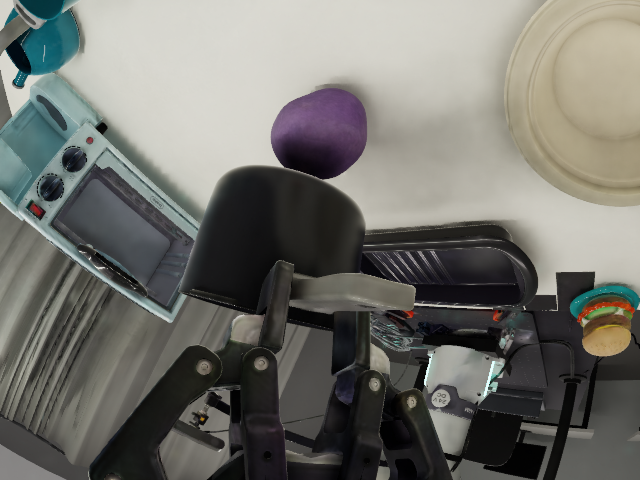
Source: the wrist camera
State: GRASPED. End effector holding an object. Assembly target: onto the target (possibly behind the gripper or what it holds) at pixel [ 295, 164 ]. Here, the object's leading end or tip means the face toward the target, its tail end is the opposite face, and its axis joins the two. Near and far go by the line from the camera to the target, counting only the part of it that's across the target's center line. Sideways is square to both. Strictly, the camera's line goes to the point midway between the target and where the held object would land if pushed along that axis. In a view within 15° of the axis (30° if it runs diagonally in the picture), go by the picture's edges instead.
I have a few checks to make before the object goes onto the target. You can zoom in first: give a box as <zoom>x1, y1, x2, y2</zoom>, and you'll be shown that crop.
<zoom>210, 60, 410, 260</zoom>
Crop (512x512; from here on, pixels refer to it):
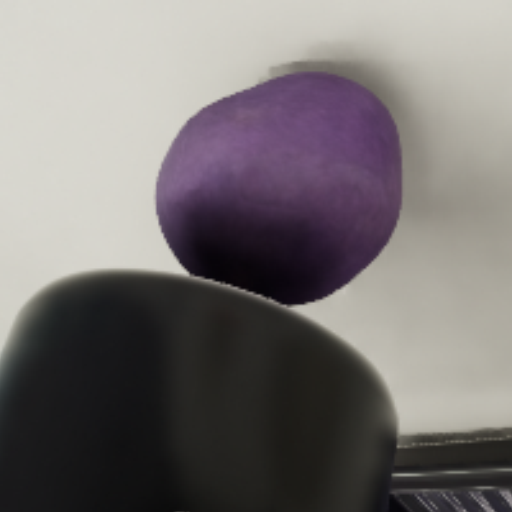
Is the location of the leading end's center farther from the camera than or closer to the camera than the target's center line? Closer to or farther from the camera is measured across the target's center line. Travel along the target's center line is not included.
farther
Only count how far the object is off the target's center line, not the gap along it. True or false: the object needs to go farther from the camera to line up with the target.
False
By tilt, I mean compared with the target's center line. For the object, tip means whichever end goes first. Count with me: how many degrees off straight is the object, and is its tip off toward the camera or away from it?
10 degrees, toward the camera.
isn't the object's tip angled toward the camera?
yes
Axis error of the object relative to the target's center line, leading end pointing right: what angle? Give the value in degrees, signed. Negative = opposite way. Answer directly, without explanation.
-13
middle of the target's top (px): (219,267)
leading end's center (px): (211,349)
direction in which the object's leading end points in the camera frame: [0.24, -0.94, 0.23]
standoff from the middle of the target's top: 21 mm
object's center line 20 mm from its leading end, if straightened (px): (178,406)
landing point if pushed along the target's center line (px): (243,294)
